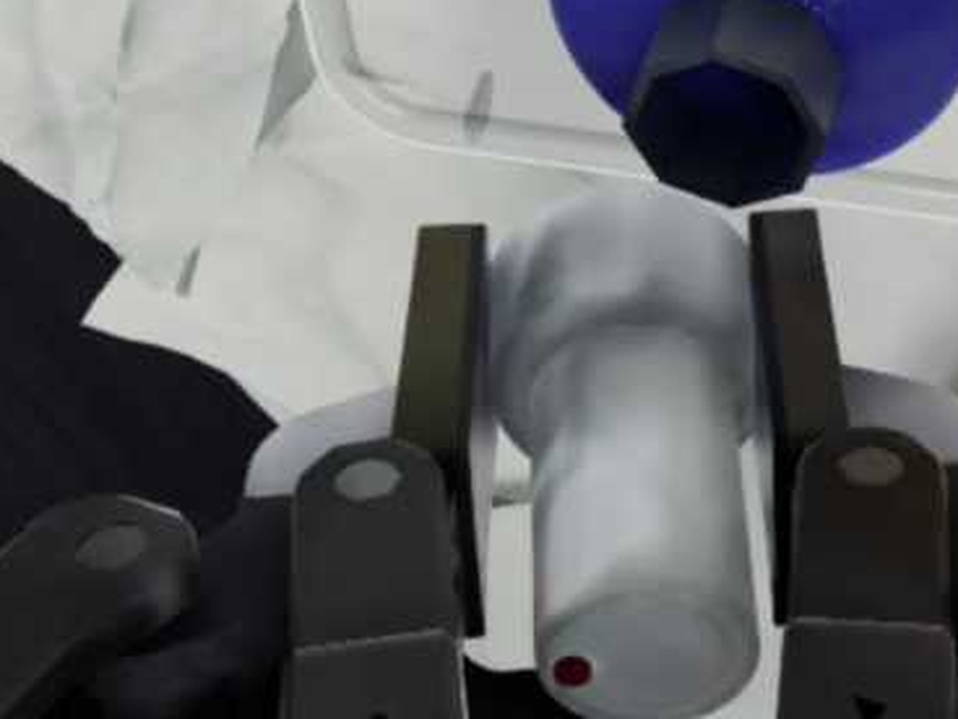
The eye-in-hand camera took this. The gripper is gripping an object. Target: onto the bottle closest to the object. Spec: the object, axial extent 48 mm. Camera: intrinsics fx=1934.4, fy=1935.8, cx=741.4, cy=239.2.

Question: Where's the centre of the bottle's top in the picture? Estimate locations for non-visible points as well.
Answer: [722, 132]

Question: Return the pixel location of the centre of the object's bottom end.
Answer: [624, 294]

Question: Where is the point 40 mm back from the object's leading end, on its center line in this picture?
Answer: [627, 594]

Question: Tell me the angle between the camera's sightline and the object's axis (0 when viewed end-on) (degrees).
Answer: 39.9 degrees

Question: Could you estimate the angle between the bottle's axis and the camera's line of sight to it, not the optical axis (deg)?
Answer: 43.1 degrees

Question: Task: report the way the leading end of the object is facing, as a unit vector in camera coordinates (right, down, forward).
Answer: [-0.05, -0.62, 0.78]

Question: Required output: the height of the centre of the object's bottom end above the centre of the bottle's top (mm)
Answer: 22 mm

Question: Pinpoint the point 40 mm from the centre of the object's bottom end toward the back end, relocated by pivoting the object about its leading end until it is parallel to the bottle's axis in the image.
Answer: [514, 619]

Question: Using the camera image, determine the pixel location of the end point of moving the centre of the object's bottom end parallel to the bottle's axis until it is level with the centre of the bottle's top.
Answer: [673, 149]

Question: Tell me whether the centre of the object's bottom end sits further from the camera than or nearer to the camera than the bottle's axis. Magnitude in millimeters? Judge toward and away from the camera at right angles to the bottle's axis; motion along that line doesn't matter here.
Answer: Further, 5 mm

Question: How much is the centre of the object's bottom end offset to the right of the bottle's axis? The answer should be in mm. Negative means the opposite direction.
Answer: -4

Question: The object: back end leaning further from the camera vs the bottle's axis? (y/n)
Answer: No

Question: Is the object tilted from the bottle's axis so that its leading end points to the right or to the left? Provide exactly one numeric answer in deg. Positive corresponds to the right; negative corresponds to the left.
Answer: -12.4

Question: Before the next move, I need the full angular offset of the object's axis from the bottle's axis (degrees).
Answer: 15.9 degrees
